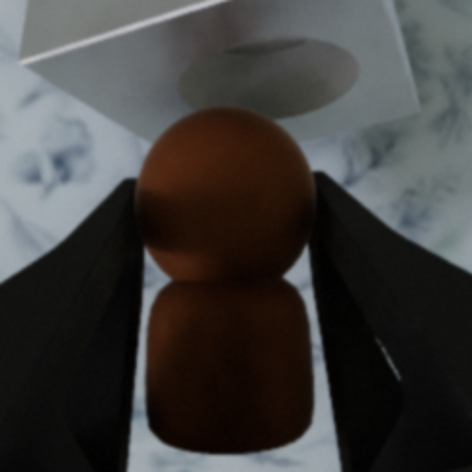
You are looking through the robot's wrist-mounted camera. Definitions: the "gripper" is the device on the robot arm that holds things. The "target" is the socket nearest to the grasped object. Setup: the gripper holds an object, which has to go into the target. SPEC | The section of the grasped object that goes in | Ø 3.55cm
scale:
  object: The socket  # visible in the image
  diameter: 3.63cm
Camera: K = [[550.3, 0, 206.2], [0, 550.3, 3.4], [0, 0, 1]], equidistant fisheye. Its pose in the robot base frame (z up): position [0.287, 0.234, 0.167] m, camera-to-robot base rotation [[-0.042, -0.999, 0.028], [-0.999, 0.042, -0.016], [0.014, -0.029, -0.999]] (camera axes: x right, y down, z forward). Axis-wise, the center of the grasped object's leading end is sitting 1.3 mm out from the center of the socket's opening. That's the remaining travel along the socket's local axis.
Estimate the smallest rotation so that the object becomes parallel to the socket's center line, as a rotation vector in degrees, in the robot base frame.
[1, 8, 1]

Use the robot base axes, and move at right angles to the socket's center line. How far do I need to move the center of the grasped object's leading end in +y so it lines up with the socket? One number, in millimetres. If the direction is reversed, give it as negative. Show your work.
Move right ≈ 9.7 mm, along [0.05, -1.00, 0.07]
Move away from the camera ≈ -6.6 mm, along [-0.55, -0.09, -0.83]
y: 9.7 × -1.0 + -6.6 × -0.09 = -9.1 mm
Answer: -9.1

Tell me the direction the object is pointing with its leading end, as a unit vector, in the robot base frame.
[0.90, -0.02, -0.43]

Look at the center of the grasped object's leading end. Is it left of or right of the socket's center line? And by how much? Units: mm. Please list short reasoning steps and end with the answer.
Leading end at [222, 109], socket at [269, 85]
Gap along the axis ≈ 1.3 mm
Pushed straight in, it lands at [222, 103]
Its miss has a component of 47.9 px left
Scale that way ≈ 4.92 px/mm
Offset = 47.9 / 4.92 = 9.7 mm
Answer: Left, 9.7 mm

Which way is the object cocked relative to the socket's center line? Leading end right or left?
Right

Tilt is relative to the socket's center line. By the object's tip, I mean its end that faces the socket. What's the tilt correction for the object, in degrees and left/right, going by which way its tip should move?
2° left

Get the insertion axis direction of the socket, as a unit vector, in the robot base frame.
[0.83, 0.00, -0.55]

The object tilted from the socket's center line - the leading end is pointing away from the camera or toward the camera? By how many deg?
Toward, 8 degrees

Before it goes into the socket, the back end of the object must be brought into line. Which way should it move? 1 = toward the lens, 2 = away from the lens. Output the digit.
1

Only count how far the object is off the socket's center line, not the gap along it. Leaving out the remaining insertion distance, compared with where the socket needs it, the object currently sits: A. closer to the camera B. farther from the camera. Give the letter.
B

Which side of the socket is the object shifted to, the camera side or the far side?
The far side, 6.6 mm.

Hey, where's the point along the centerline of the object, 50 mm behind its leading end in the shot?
[229, 353]

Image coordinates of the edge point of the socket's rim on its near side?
[269, 37]

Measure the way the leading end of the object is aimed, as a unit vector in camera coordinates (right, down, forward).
[-0.02, -0.89, 0.46]

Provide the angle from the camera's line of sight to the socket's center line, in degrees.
64 degrees
